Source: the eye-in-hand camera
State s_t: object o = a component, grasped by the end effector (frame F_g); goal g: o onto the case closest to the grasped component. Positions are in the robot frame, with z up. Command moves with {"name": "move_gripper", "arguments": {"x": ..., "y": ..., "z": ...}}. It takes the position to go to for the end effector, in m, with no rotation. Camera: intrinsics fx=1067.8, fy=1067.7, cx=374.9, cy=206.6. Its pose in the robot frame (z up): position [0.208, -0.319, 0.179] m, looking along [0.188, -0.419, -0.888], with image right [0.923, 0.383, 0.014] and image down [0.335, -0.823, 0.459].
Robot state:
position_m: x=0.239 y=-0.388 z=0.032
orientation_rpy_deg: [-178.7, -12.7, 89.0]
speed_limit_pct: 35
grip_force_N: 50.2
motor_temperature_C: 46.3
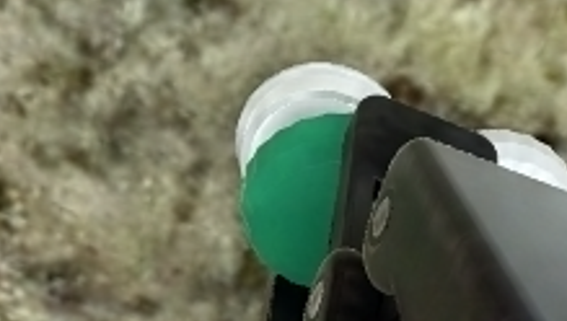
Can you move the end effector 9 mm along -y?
{"name": "move_gripper", "arguments": {"x": 0.239, "y": -0.397, "z": 0.032}}
